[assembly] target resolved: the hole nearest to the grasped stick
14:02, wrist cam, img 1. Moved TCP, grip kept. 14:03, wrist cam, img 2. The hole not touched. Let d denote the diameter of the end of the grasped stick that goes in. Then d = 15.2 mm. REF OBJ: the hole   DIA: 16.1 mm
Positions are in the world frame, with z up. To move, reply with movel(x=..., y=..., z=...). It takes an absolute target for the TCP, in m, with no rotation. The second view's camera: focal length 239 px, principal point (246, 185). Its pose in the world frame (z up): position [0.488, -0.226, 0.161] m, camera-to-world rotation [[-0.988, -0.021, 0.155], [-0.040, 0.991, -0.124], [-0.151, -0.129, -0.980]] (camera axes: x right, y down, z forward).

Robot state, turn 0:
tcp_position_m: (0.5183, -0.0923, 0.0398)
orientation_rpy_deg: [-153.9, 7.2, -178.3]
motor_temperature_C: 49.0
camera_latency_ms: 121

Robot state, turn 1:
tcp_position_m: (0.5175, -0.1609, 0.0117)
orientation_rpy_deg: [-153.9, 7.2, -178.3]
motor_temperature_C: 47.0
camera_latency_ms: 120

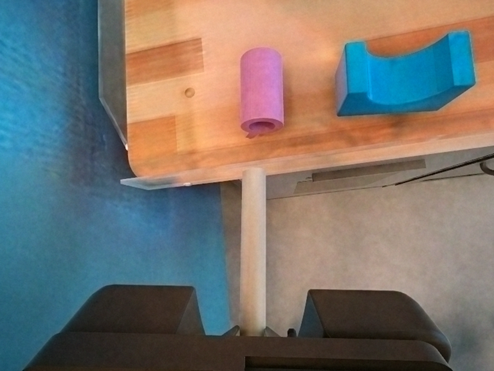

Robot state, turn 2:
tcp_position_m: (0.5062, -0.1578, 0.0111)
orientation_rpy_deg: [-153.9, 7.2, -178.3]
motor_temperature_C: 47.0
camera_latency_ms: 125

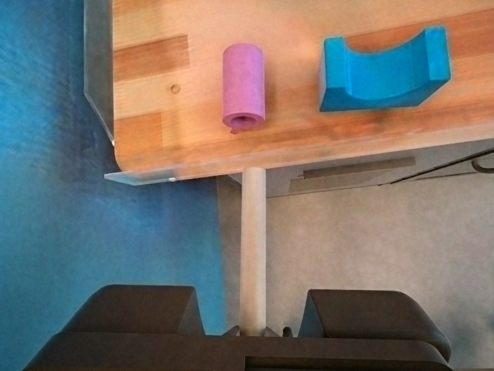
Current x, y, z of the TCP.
(0.5062, -0.1578, 0.0111)
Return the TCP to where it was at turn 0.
movel(x=0.5183, y=-0.0923, z=0.0398)
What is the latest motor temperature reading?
47.0 C
